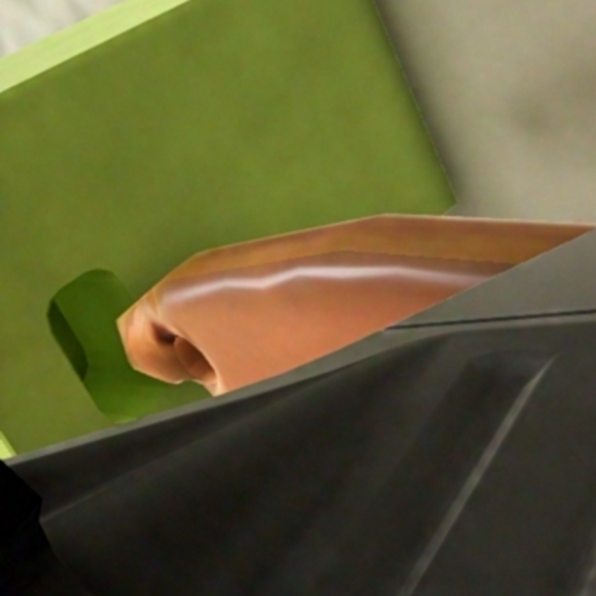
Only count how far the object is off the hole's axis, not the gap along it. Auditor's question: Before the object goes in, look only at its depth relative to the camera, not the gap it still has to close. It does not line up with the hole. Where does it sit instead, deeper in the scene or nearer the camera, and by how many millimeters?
Nearer the camera, 2.6 mm
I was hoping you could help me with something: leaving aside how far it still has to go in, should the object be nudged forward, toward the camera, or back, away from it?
back
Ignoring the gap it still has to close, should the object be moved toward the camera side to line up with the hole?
No
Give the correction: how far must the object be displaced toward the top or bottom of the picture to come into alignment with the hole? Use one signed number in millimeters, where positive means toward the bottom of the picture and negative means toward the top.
+3.4 mm
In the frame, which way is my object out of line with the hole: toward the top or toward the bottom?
top
